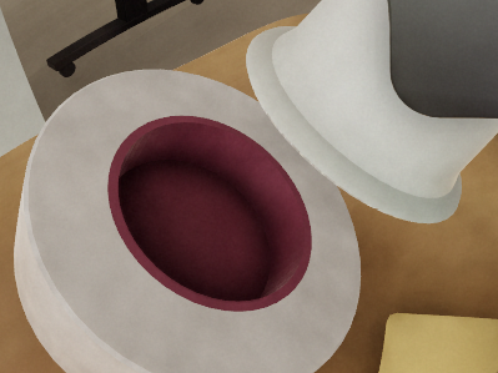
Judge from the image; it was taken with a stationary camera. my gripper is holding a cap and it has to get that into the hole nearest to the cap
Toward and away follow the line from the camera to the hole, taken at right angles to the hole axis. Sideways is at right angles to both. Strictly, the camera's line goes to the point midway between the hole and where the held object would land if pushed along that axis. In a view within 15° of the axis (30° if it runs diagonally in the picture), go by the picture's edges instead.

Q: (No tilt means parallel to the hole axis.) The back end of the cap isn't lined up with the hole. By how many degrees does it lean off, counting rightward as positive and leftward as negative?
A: -5.1°

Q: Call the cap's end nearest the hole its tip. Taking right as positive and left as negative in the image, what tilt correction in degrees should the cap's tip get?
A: -5.1°

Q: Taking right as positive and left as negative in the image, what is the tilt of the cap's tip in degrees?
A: 5.1°

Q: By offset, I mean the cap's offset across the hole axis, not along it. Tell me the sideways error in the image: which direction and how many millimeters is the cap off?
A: Right, 6.5 mm
